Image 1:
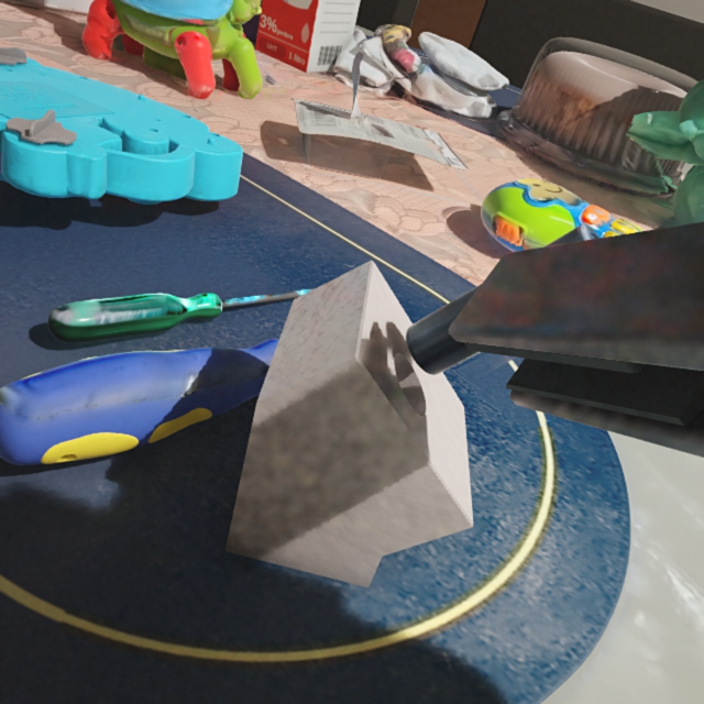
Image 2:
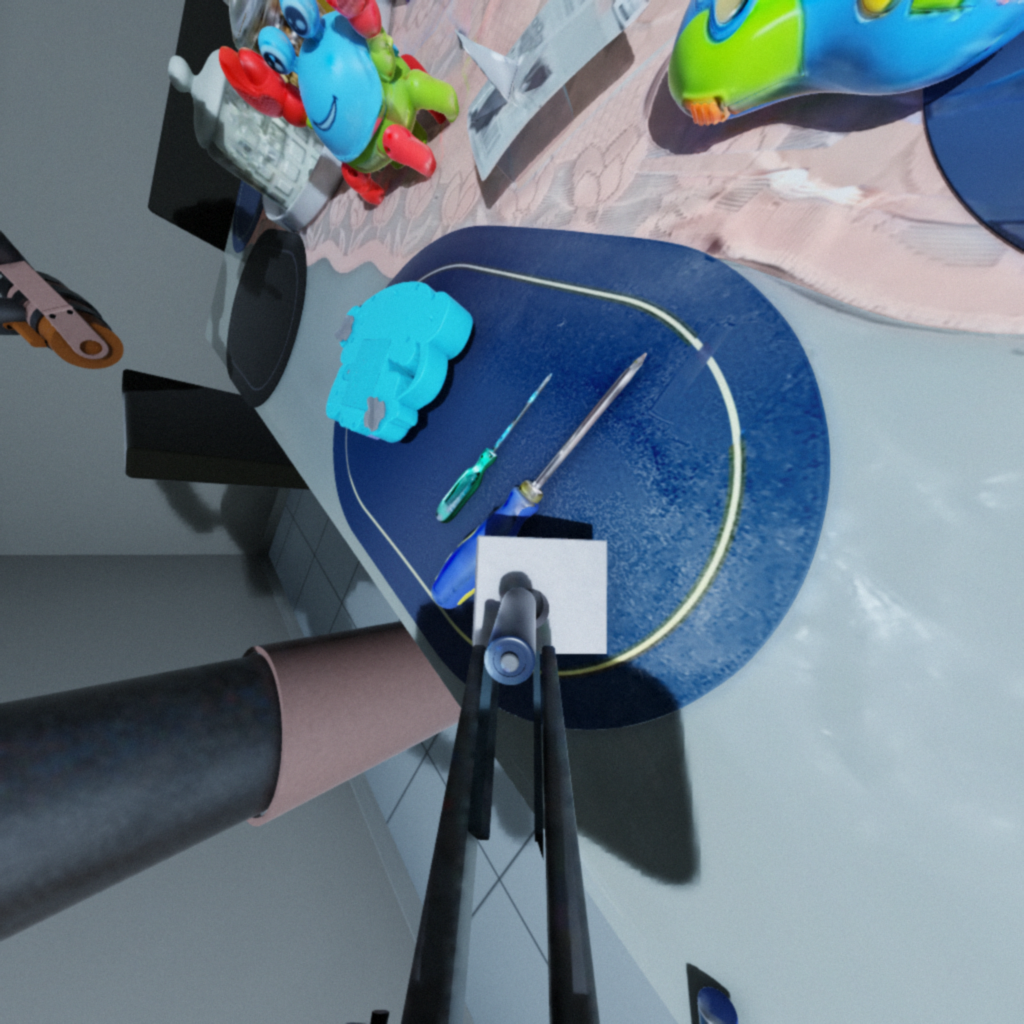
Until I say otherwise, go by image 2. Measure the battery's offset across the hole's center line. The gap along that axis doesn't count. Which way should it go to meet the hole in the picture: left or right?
Right
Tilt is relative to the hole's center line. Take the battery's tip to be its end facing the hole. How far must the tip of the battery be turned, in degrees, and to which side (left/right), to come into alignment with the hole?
11 degrees, left
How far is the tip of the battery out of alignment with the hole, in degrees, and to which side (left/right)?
11 degrees, right
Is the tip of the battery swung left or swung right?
It's swung right.
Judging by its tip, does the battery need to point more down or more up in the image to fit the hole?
down
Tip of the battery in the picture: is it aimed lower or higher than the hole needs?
higher
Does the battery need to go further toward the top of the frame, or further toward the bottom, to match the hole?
Further toward the bottom
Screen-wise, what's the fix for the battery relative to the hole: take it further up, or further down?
Take it further down on the screen.
